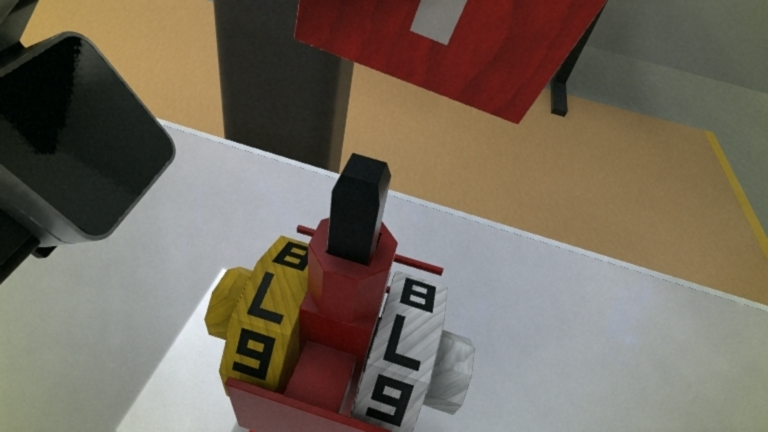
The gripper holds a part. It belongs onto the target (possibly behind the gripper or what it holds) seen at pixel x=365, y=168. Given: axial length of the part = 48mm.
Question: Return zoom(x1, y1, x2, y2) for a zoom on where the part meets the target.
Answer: zoom(270, 0, 660, 390)
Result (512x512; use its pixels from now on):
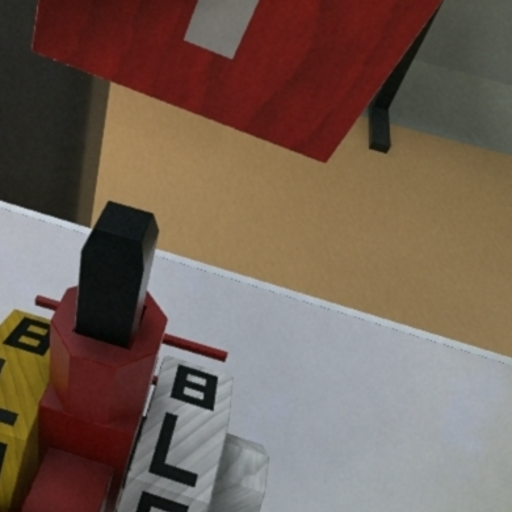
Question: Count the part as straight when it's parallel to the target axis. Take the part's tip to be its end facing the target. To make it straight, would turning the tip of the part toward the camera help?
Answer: Yes
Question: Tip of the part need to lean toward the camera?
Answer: Yes
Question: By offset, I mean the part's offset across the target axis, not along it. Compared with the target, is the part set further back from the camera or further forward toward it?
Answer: Further forward
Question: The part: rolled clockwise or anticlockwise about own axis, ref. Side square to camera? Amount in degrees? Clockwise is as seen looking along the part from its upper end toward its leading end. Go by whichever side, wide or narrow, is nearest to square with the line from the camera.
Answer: Anticlockwise, 4°
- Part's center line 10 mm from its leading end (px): (220, 2)
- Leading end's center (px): (192, 73)
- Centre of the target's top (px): (124, 220)
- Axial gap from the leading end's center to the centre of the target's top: 30.2 mm
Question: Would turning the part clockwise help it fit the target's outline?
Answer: Yes.
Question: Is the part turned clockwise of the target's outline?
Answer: No.
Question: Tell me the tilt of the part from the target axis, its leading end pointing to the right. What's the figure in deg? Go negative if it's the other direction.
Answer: -9
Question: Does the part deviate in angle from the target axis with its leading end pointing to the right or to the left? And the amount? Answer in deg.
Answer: Left, 9°
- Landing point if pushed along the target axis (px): (157, 235)
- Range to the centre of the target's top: 9.9 cm
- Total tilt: 10°
